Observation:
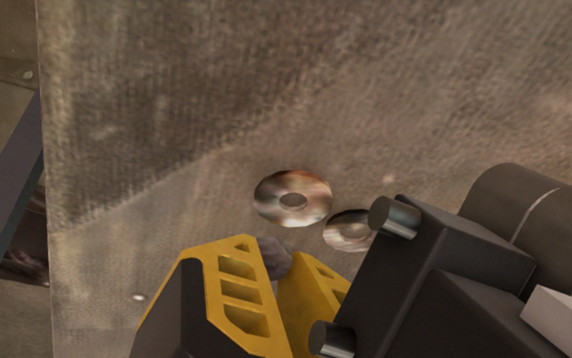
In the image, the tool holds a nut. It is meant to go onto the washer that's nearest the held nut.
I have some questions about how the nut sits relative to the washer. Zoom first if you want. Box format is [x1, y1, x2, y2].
[170, 100, 370, 300]
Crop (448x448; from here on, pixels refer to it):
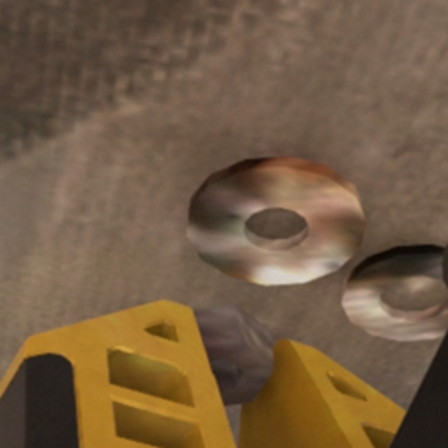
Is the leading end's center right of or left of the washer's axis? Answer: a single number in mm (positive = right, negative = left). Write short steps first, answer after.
Leading end at (214, 339), washer at (276, 229)
Gap along the axis ≈ 21.0 mm
Pushed straight on, it lands at (217, 233)
Its miss has a component of 58.3 px left
Scale that way ≈ 6.07 px/mm
Offset = 58.3 / 6.07 = 9.6 mm
=> -9.6
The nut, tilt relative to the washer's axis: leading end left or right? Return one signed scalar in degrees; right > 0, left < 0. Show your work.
Leading end at (214, 339)
10 mm back along its center line: (216, 394)
If it were straight, that would be at (212, 397)
The difference has a component of 3.3 px right
At about 6.87 px/mm, that's 3.3 / 6.87 = 0.5 mm
Its tail end leans asin(0.5 / 10) = 3° that way, so its leading end points left
=> -3
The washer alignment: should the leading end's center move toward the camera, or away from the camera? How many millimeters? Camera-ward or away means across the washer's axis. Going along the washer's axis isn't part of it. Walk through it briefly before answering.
Leading end at (214, 339), washer at (276, 229)
Gap along the axis ≈ 21.0 mm
Pushed straight on, it lands at (217, 233)
Its miss has a component of 4.2 px away from the camera
Scale that way ≈ 3.91 px/mm
Offset = 4.2 / 3.91 = 1.1 mm
=> Toward, 1.1 mm
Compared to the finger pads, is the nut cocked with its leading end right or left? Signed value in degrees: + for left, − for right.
0
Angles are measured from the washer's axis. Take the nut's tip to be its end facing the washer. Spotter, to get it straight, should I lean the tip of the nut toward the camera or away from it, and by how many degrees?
Toward the camera, 5°
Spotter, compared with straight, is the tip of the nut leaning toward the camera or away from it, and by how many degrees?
Away from the camera, 5°
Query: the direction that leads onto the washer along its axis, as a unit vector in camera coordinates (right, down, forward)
[0.00, -0.74, 0.68]
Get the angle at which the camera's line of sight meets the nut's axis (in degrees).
51 degrees
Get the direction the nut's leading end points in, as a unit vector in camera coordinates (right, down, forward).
[-0.05, -0.68, 0.74]
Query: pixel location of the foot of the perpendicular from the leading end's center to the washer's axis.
(277, 336)
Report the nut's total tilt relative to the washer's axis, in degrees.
6 degrees
